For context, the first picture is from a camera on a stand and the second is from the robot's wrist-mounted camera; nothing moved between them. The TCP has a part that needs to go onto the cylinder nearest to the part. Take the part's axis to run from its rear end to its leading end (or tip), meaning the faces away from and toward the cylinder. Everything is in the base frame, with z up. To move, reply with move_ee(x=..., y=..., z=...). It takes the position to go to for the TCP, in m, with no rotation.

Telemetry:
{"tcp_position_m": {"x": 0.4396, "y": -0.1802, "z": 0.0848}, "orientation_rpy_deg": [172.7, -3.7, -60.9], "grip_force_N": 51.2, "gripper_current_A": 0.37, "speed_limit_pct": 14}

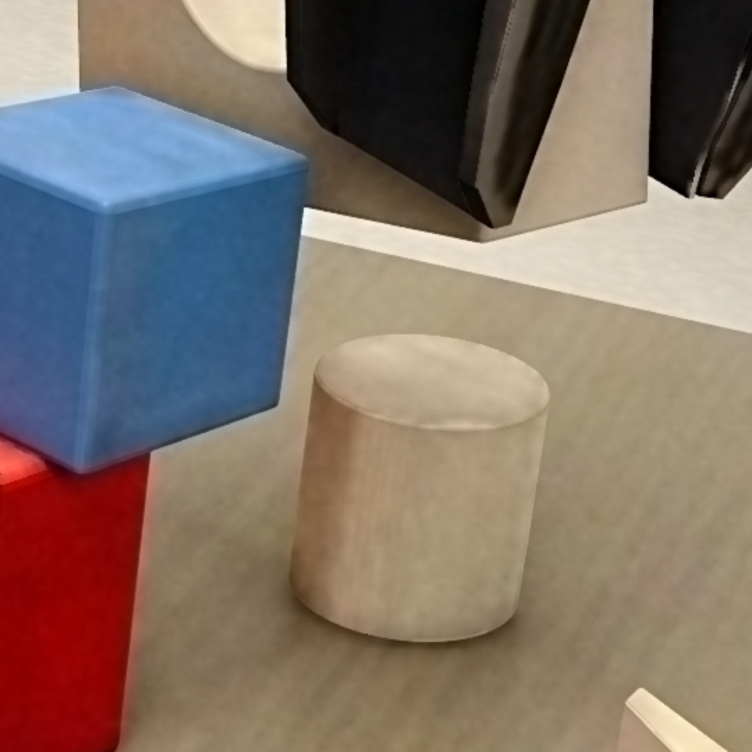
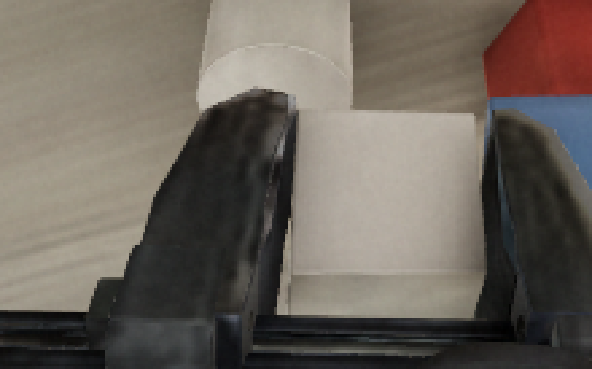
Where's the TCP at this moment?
{"x": 0.4396, "y": -0.1802, "z": 0.0848}
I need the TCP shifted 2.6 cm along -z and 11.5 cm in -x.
move_ee(x=0.3246, y=-0.1802, z=0.0588)
